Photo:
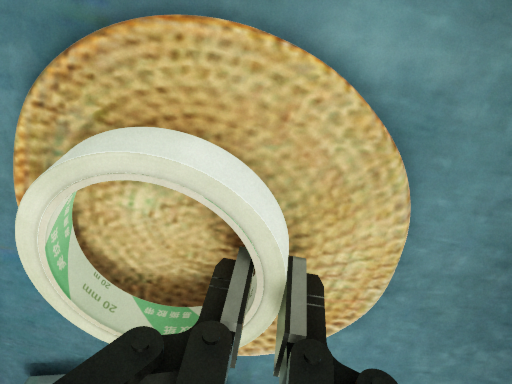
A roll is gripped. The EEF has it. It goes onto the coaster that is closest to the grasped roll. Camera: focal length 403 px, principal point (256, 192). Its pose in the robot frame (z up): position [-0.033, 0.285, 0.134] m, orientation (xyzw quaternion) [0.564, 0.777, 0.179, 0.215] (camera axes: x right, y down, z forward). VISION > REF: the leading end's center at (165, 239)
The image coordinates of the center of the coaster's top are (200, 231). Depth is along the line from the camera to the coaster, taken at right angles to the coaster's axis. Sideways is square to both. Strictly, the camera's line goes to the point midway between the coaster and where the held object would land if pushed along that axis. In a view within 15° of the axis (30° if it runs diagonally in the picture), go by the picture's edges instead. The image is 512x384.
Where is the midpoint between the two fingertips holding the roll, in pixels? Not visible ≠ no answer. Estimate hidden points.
(267, 282)

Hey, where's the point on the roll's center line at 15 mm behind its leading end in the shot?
(153, 264)

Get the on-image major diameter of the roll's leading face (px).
252 px

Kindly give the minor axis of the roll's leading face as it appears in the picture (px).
185 px

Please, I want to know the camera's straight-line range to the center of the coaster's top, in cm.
16.6 cm

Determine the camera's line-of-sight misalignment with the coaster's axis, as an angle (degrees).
40°

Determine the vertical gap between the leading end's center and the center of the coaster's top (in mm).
4.3 mm

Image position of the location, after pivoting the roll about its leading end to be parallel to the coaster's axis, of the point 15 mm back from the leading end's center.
(152, 264)

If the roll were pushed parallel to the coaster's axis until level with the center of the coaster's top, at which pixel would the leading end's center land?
(169, 232)

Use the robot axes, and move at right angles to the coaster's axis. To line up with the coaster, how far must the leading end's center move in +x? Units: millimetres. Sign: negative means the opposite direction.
-5.7

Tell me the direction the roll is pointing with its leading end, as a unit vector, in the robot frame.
[0.00, -0.02, -1.00]

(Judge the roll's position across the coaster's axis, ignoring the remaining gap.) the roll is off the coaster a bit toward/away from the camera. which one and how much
away, 7.5 mm

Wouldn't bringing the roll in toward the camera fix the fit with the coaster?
Yes

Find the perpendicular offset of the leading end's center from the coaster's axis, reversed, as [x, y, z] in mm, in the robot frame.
[-5.7, 12.1, 0.0]

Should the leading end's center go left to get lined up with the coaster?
no

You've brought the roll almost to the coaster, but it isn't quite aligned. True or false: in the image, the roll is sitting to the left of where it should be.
True

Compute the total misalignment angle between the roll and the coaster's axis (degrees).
1°
